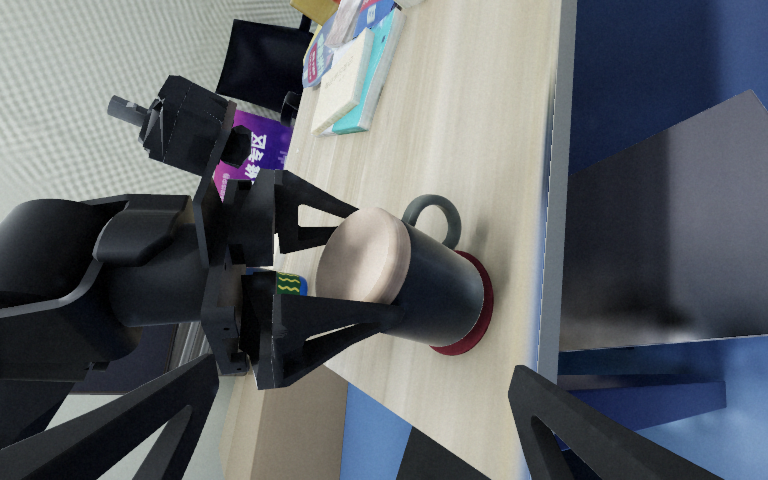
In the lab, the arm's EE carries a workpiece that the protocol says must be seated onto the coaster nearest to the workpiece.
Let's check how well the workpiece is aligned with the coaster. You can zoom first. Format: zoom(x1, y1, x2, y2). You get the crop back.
zoom(270, 160, 570, 460)
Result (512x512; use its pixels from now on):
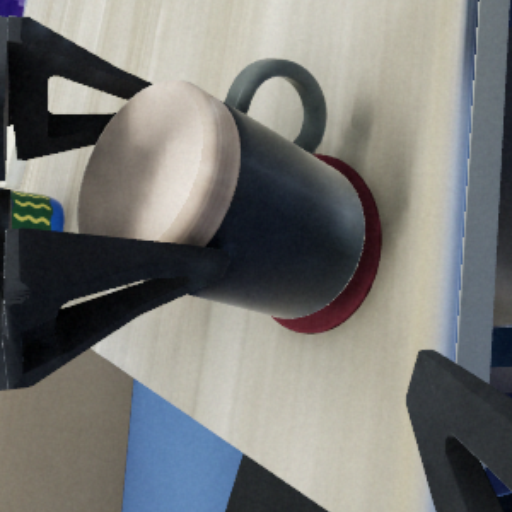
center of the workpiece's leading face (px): (293, 237)
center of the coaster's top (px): (303, 239)
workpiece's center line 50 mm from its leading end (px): (229, 208)
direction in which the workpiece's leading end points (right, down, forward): [0.68, 0.37, 0.63]
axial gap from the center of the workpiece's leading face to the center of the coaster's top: 15.2 mm
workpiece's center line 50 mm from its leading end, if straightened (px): (215, 222)
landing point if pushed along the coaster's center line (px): (313, 241)
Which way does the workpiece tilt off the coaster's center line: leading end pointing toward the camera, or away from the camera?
away
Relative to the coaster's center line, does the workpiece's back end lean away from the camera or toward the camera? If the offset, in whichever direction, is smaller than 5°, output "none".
toward
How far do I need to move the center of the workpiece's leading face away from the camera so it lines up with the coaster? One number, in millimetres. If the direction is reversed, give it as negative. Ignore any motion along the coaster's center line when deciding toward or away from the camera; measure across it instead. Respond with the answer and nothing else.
7.6
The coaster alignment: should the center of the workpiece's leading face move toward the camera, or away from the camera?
away
